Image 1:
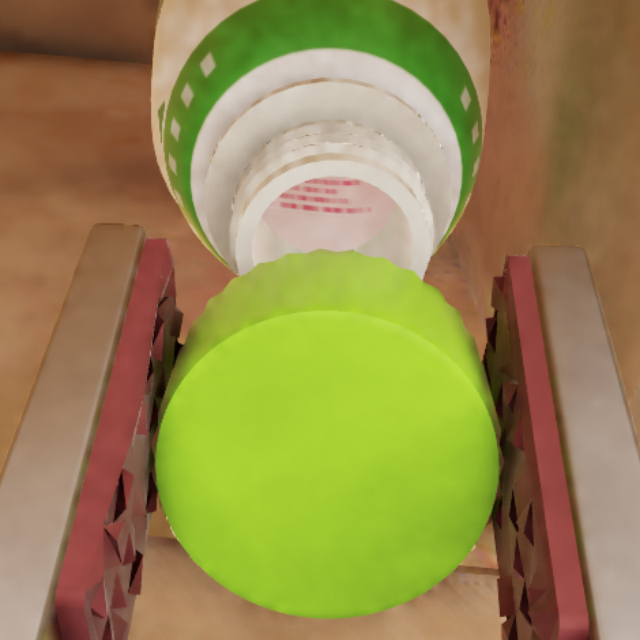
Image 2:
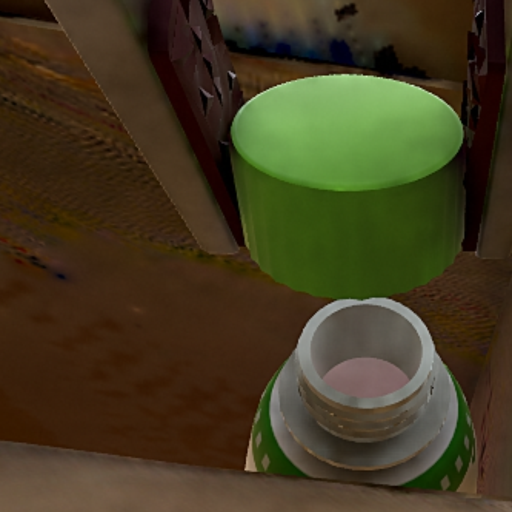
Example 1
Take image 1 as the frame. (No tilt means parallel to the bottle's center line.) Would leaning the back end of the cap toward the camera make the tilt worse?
Yes
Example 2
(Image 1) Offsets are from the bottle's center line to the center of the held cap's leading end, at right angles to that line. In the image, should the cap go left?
No
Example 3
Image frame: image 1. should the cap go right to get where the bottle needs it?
yes
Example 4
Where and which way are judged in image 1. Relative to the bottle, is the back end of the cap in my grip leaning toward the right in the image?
No
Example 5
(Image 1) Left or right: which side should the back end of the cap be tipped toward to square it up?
Right
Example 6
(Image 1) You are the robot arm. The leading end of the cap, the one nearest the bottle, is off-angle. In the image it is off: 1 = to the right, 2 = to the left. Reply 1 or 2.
1
